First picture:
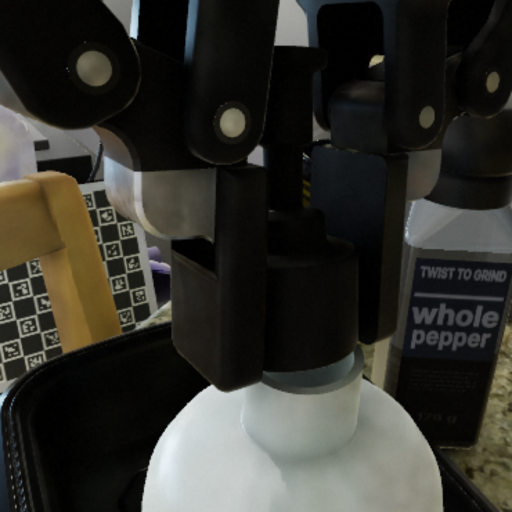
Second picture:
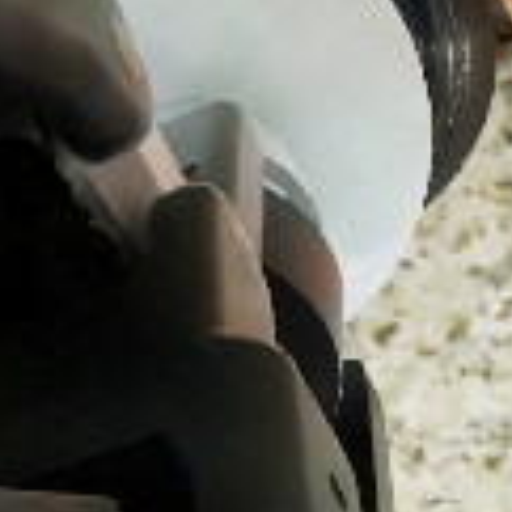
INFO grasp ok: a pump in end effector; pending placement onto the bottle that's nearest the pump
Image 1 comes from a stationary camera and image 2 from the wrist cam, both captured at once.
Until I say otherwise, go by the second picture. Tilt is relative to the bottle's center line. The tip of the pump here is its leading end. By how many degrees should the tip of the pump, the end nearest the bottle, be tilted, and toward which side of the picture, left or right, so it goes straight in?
12° to the left
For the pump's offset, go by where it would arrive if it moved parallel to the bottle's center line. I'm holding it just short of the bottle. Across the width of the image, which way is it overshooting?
To the left.
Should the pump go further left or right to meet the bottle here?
right
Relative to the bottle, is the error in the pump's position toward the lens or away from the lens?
Away from the lens
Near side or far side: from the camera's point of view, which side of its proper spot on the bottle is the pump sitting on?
Far side
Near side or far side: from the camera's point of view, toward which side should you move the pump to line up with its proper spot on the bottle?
Near side
